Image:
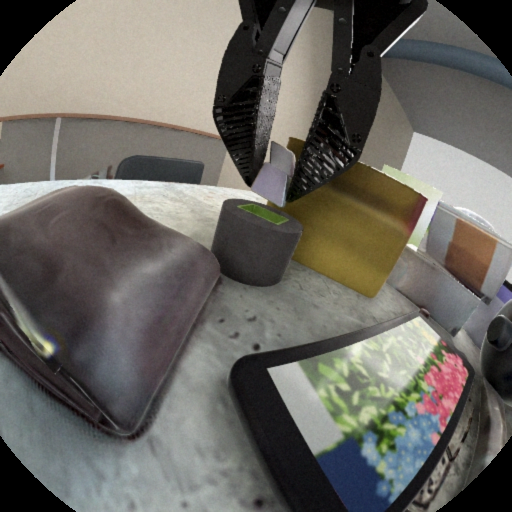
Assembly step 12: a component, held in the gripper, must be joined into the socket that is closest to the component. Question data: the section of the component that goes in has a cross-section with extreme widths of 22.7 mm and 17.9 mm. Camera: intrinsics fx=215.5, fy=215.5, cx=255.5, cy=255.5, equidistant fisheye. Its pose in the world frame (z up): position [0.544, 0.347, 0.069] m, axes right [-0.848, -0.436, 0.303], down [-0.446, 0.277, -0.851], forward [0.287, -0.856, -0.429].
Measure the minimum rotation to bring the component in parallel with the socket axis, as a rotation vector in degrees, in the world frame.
[-10, 8, 0]
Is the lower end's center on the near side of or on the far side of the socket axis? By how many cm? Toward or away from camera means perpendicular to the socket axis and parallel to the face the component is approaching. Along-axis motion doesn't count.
Can't tell exactly from this view: somewhere between 0.10 cm to the near side and 1.00 cm to the far side. I'd look again from closer, or from another side.
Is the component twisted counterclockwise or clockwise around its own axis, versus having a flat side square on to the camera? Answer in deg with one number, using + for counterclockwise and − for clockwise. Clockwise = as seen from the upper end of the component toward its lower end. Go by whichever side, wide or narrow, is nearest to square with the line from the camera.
-10.9
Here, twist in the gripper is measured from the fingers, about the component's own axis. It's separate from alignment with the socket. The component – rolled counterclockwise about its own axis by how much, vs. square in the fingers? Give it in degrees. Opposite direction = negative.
0.0
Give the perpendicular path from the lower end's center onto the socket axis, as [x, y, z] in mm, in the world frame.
[-1.9, 3.5, 0.0]
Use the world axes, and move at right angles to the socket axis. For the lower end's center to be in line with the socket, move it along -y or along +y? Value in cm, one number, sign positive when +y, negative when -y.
+0.35
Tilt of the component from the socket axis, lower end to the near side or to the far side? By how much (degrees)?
Near side, 6.5°
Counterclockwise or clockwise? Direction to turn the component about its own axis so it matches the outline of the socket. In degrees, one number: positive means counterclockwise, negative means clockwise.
-8.4
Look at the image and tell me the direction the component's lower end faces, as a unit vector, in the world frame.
[0.13, 0.17, -0.98]
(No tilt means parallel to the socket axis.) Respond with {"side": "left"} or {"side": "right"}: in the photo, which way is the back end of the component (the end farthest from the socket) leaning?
{"side": "right"}
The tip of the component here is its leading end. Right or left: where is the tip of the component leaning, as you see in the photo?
left
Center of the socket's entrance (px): (264, 213)
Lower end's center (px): (267, 199)
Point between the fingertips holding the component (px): (270, 193)
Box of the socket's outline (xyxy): [239, 204, 287, 223]
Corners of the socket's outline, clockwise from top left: (239, 206), (254, 204), (287, 219), (276, 223)
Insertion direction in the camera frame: [-0.30, 0.85, 0.43]
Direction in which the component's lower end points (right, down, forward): [-0.48, 0.82, 0.31]
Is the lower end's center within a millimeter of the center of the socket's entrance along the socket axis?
No
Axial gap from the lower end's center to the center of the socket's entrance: 0.82 cm
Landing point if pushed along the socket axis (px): (263, 211)
